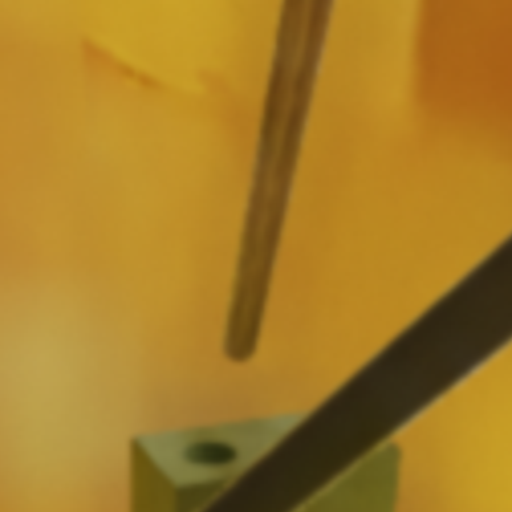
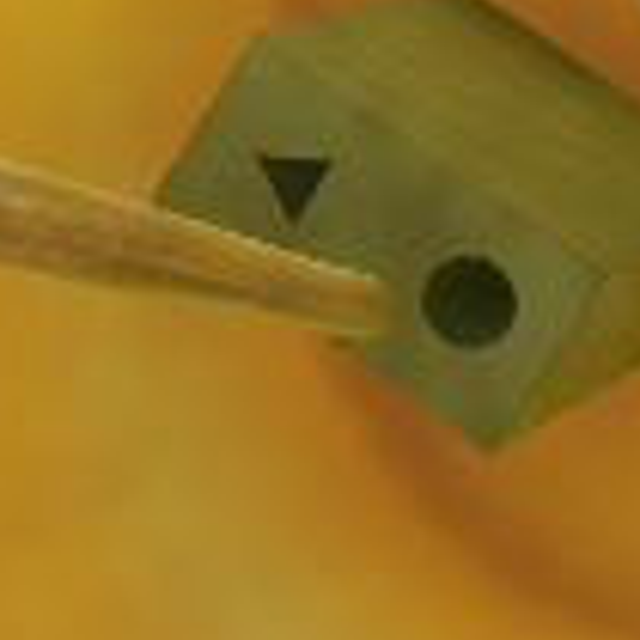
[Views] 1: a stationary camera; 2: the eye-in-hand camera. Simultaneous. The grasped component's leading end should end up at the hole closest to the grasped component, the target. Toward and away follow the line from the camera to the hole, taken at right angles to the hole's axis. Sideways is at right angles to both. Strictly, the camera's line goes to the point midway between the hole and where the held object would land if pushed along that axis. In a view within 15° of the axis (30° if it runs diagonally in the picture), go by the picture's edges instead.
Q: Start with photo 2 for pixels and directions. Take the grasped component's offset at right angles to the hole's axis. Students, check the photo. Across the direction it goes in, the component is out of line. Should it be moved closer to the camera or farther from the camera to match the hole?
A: Closer
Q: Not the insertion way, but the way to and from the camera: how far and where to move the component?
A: 2.3 mm closer to the camera
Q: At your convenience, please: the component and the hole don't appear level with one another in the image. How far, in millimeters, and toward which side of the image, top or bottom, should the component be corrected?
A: Toward the bottom, 2.2 mm
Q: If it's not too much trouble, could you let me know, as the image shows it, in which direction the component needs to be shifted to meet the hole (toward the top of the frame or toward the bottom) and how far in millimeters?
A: Toward the bottom of the frame, 2.2 mm
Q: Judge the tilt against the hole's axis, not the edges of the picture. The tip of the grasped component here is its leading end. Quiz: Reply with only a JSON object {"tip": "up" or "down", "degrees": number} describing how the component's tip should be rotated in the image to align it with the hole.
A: {"tip": "up", "degrees": 9}
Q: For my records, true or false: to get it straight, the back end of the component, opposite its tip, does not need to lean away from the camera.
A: False
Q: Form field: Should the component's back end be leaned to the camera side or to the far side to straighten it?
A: The back end should be leaned 9° to the far side.
